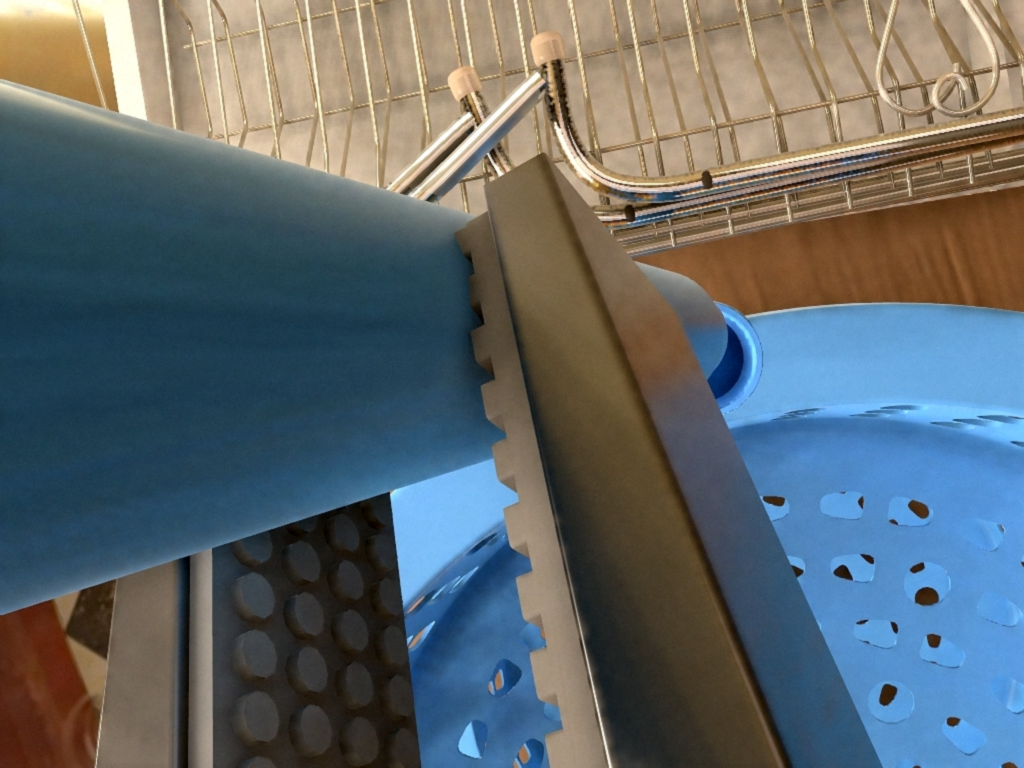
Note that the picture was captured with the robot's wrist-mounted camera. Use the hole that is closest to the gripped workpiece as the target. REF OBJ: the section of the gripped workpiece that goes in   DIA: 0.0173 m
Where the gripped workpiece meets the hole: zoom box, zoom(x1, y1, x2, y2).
zoom(520, 230, 820, 530)
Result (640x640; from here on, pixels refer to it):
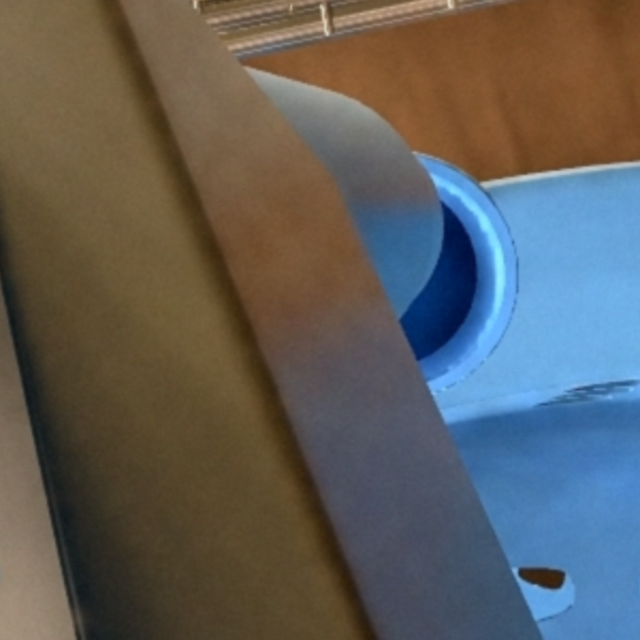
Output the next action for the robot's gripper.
Swing the gripped workpiece's rear end 12° right, pivoting on its leading end. Move the gripped workpiece 4.9 mm right and 4.3 mm down in the image. Then slide it straight in.
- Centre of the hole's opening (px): [391, 277]
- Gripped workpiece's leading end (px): [340, 227]
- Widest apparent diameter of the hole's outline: 219 px
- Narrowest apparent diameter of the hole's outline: 214 px
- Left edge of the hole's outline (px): [282, 277]
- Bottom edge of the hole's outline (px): [390, 385]
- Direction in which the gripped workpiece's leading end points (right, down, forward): [0.36, -0.05, 0.93]
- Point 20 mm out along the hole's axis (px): [402, 280]
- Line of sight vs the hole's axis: 2°
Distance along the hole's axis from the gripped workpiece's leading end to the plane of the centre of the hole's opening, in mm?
Hard to tell when looking along the axis: about 11 to 32 mm. A look from the side would help.
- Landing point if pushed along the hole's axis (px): [336, 229]
